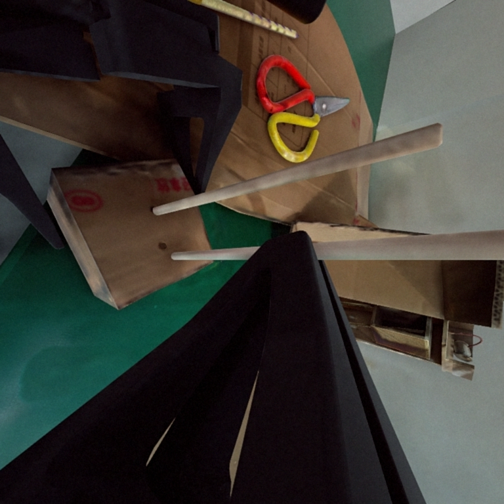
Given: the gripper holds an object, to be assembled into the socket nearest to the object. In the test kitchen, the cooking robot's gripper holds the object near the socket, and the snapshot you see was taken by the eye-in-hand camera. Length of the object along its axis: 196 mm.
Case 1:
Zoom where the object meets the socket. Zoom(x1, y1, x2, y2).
zoom(130, 200, 230, 300)
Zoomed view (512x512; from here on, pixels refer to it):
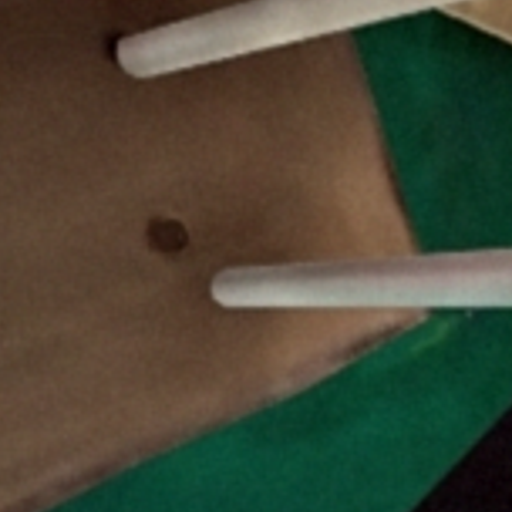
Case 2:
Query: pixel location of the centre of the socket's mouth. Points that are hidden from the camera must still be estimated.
(170, 236)
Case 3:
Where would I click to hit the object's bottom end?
(228, 287)
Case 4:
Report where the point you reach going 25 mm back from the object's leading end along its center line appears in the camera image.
(309, 284)
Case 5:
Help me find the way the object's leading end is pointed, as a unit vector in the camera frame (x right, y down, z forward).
[-0.64, 0.03, 0.76]
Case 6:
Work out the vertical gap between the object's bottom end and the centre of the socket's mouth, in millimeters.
3.1
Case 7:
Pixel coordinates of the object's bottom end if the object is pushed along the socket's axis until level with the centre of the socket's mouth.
(217, 286)
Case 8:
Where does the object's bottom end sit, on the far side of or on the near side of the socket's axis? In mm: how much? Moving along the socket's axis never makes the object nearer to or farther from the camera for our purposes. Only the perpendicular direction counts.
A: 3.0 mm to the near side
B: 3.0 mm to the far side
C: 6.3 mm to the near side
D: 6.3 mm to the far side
D
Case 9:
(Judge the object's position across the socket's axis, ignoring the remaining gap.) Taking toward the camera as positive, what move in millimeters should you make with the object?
6.3 mm
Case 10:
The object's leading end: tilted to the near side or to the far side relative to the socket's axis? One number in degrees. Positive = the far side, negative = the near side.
5
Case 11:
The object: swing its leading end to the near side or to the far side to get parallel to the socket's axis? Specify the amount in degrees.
5° to the near side
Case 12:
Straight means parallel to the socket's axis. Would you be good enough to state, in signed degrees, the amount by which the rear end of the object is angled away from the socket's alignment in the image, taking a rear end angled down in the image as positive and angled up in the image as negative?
-2°
